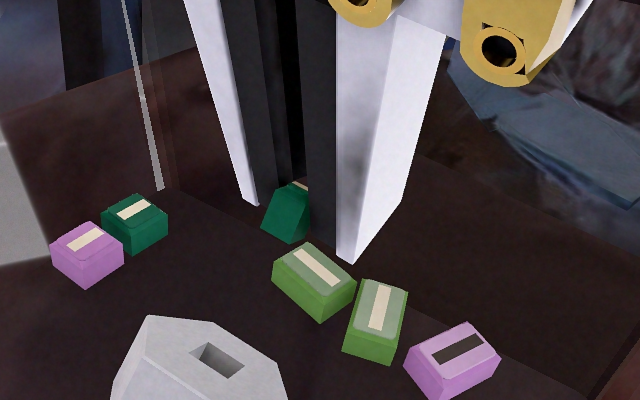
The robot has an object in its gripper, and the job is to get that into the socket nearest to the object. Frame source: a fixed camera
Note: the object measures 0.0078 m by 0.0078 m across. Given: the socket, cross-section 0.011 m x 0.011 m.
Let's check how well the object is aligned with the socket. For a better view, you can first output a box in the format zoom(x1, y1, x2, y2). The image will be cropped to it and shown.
zoom(60, 60, 400, 400)
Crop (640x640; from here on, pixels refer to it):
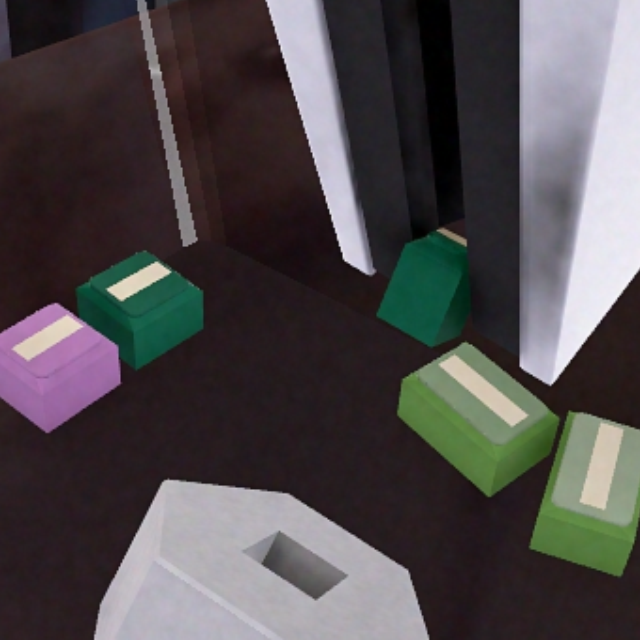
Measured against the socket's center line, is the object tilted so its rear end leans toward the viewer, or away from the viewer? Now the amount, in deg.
Toward, 8.7°
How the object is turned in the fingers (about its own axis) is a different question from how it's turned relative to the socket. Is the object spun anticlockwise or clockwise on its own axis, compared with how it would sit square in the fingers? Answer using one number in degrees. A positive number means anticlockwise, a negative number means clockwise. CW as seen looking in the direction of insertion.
2.6
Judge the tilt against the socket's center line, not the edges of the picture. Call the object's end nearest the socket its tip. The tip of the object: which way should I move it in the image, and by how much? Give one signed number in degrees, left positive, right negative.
4.8°
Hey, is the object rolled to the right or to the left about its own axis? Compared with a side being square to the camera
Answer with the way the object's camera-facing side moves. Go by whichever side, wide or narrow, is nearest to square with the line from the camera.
Left
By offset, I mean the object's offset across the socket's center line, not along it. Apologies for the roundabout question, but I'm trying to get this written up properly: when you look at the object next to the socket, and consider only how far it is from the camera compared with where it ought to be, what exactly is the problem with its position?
It's too close to the camera
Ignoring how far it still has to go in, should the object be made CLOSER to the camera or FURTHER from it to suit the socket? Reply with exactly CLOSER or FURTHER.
FURTHER
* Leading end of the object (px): (418, 326)
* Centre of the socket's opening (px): (296, 563)
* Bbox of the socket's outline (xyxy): [241, 530, 348, 600]
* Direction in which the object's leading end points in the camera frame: [-0.38, 0.89, 0.27]
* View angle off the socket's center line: 66.1°
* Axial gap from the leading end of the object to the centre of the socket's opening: 34.1 mm
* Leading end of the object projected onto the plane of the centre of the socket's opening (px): (291, 567)
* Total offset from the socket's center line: 1.7 mm
